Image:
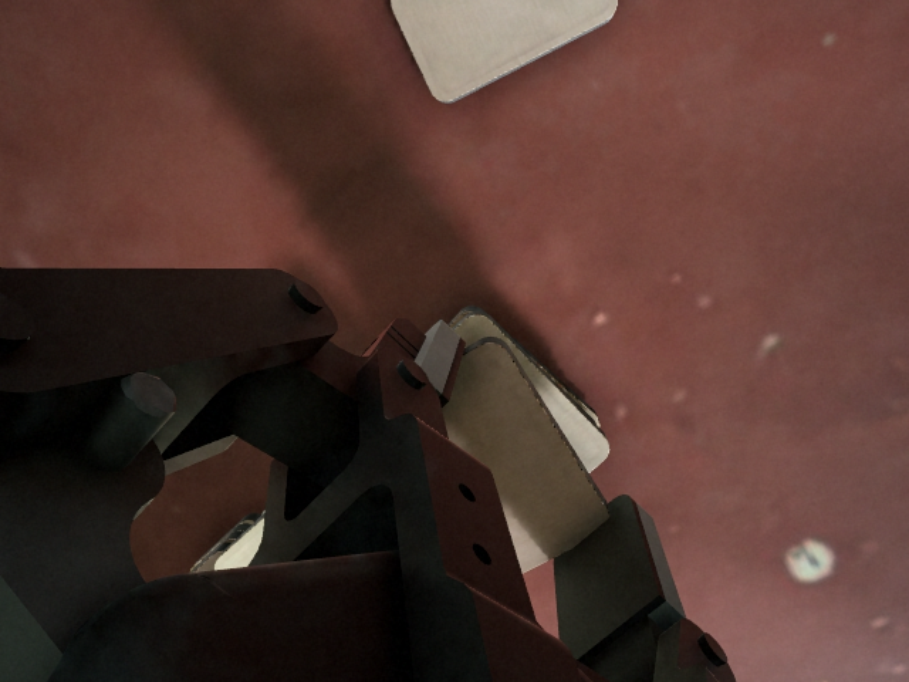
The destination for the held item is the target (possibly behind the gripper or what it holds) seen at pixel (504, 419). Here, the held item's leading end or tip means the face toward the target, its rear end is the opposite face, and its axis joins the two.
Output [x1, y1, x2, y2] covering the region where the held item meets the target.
[300, 270, 710, 680]
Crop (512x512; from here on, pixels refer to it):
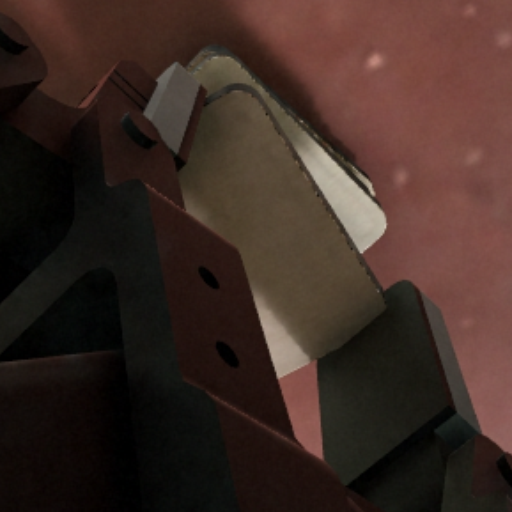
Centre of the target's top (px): (255, 185)
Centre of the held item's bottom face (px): (248, 232)
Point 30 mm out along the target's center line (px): (250, 245)
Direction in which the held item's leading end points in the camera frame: [0.09, -0.27, 0.96]
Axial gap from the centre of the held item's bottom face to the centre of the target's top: 22.3 mm
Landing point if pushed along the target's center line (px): (252, 189)

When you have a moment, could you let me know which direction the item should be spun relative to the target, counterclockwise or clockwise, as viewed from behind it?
Counterclockwise

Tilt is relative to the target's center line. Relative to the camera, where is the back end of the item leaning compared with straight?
Away from the camera

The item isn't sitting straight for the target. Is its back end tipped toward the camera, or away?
Away

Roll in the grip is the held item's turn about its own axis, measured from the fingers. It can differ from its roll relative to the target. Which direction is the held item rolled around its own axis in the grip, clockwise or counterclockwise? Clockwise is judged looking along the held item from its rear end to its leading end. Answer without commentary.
Clockwise
